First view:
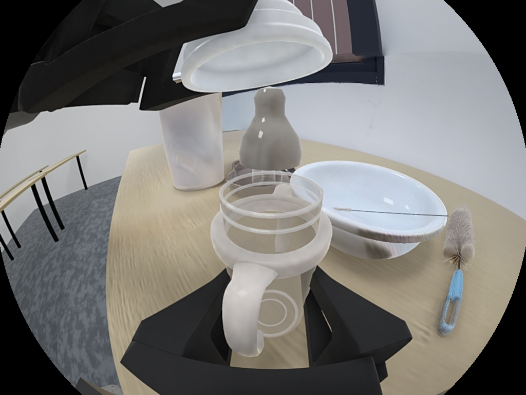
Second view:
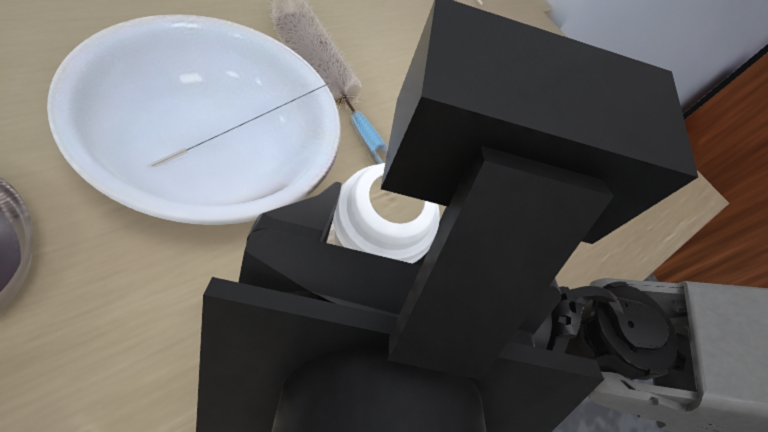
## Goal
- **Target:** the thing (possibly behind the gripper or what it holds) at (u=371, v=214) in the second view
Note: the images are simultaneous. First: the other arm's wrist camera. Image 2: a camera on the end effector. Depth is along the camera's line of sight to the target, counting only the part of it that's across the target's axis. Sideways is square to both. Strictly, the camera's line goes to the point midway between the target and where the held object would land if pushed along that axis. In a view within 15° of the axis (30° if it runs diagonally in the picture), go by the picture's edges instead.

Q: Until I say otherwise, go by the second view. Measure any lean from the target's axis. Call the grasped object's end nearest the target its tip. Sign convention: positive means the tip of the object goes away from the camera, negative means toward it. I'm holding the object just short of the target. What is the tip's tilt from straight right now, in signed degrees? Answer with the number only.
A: 11

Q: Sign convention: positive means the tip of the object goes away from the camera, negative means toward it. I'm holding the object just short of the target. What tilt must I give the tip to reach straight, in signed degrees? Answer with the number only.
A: -11

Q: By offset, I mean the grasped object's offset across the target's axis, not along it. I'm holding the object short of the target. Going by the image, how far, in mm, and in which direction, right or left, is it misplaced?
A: 6.8 mm, right

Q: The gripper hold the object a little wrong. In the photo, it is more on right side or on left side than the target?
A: Right side

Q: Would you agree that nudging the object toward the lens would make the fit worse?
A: Yes
